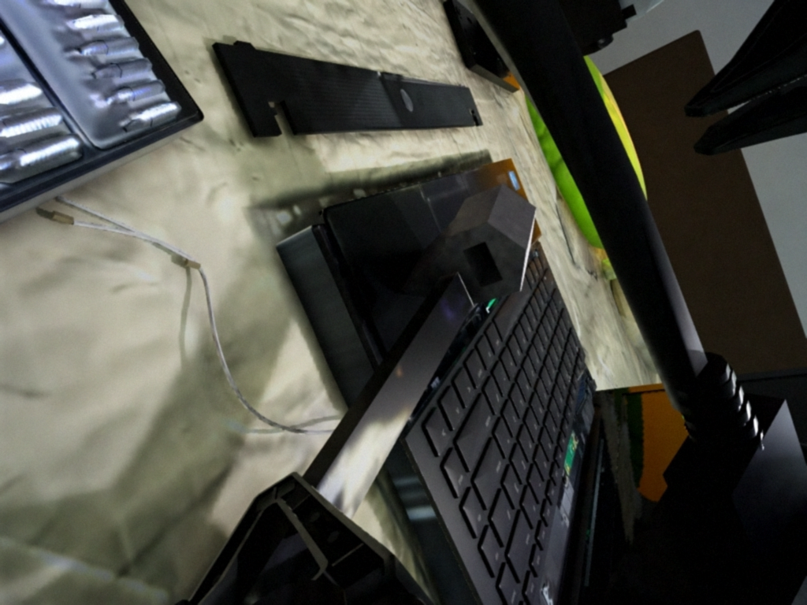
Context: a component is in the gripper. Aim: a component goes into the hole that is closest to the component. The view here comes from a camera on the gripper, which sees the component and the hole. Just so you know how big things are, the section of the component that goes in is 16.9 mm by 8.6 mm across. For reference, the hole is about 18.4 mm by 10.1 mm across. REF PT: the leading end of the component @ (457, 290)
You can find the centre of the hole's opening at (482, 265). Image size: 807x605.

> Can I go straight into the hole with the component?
Not yet. Tilt the component's tail end 7 degrees right and 9 degrees towards the camera, pivoting on its leading end. Move the component 5.7 mm right and 10.8 mm towards the camera. Then guide it straight in.

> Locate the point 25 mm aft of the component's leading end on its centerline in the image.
(434, 328)

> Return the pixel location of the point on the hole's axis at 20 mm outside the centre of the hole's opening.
(474, 289)

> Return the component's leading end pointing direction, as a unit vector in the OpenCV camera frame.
[0.42, -0.58, 0.70]

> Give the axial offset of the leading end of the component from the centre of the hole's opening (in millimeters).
7.5

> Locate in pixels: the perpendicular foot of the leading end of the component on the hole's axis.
(479, 273)

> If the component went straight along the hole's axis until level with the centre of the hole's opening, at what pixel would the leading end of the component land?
(461, 282)

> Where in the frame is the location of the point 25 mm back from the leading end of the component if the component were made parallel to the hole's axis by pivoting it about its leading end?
(444, 324)
